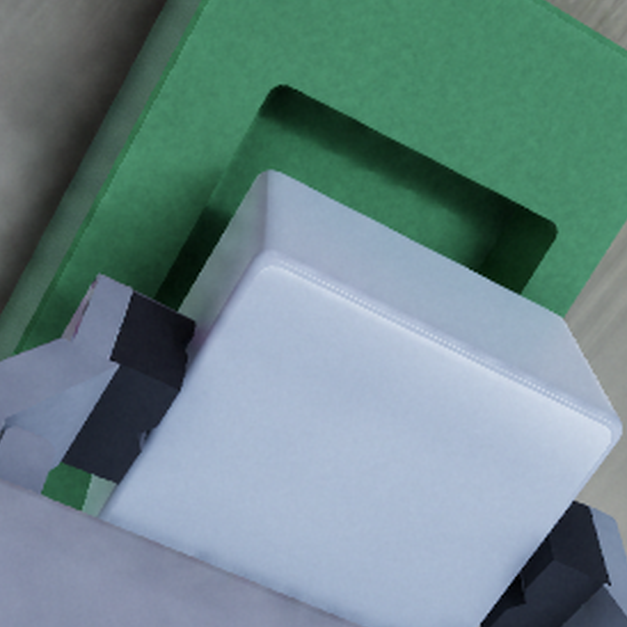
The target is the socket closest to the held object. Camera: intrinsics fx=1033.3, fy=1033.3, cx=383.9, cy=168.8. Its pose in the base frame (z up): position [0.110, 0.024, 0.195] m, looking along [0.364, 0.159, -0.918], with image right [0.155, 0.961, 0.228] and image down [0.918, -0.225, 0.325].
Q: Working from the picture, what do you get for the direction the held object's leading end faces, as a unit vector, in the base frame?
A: [0.00, 0.13, -0.99]

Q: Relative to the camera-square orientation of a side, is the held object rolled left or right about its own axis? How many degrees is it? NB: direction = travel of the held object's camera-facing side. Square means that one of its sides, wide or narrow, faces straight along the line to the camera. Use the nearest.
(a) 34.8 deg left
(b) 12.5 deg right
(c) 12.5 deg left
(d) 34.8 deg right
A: d

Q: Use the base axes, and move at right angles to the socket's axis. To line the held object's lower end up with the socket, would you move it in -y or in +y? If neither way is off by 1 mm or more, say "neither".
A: +y

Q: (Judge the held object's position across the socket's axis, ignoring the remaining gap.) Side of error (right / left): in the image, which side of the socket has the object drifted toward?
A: Left

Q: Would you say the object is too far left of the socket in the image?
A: Yes

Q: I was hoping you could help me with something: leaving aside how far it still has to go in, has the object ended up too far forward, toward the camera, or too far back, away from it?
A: back

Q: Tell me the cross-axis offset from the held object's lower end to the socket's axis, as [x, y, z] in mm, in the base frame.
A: [-7.6, 5.2, 0.0]

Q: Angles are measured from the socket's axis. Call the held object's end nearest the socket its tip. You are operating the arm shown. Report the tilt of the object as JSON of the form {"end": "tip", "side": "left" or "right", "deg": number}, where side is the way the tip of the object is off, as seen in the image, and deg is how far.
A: {"end": "tip", "side": "right", "deg": 7.4}

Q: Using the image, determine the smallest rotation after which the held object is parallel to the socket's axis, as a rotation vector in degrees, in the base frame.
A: [-8, 0, 0]
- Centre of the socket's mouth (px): [342, 301]
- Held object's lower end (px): [333, 385]
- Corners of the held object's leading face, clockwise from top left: [264, 162], [571, 320], [392, 572], [95, 449]
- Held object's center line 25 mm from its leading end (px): [343, 484]
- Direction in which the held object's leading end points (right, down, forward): [-0.10, -0.35, 0.93]
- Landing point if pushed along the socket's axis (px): [320, 347]
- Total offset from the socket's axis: 9.2 mm
